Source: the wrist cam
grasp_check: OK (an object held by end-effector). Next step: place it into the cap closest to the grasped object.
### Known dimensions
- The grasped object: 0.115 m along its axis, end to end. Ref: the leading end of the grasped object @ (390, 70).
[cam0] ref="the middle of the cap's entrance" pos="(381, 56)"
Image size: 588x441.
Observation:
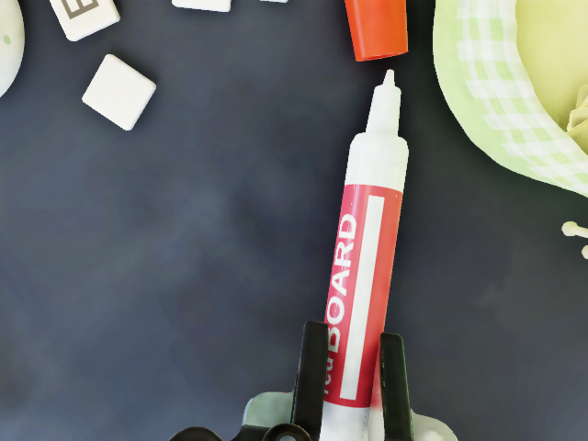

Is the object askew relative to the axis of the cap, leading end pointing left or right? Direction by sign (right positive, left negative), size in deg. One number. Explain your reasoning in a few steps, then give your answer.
Leading end at (390, 70)
50 mm back along its center line: (367, 227)
If it were straight, that would be at (408, 224)
The difference has a component of 39.0 px left
At about 3.18 px/mm, that's 39.0 / 3.18 = 12.3 mm
Its tail end leans asin(12.3 / 50) = 14° that way, so its leading end points right
Final answer: 14
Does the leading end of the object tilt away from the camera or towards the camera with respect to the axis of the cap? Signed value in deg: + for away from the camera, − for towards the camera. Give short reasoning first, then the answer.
If it were straight, the object would be seen about 88° from end-on
It's seen about 69° from end-on
Its tail end leans 88 - 69 = 19° towards the camera, so its leading end points away from the camera
Final answer: 19
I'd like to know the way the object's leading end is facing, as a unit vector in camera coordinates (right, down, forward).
[0.15, -0.99, 0.07]
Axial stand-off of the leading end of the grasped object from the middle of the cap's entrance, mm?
4.6 mm
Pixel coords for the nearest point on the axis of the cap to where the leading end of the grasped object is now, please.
(383, 71)
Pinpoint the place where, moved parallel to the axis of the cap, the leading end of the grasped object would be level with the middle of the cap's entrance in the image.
(388, 55)
